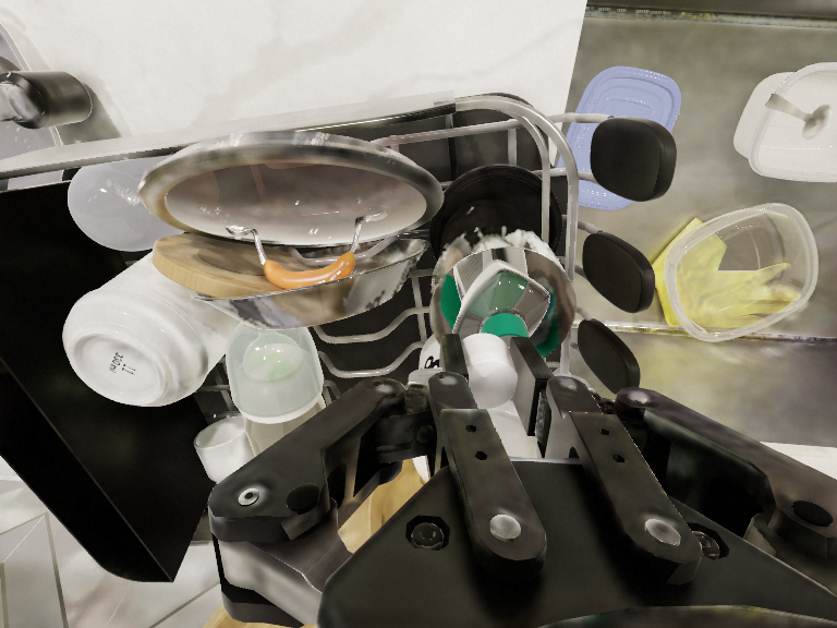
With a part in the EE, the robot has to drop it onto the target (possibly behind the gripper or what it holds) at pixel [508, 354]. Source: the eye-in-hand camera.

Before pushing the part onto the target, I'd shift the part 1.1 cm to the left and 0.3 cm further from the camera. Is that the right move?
No. That move goes the wrong way. Tilt the part's back end 5 degrees to the left, pivoting on its leading end. Shift the part 1.1 cm to the right and 0.3 cm further from the camera. Then push it straight on.
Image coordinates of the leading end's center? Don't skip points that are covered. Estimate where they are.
(480, 357)
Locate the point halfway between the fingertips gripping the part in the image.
(481, 361)
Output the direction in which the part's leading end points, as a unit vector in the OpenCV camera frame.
[-0.02, -0.49, 0.87]
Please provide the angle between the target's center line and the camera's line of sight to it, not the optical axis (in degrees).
37 degrees
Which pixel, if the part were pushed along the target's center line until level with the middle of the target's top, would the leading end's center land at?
(479, 352)
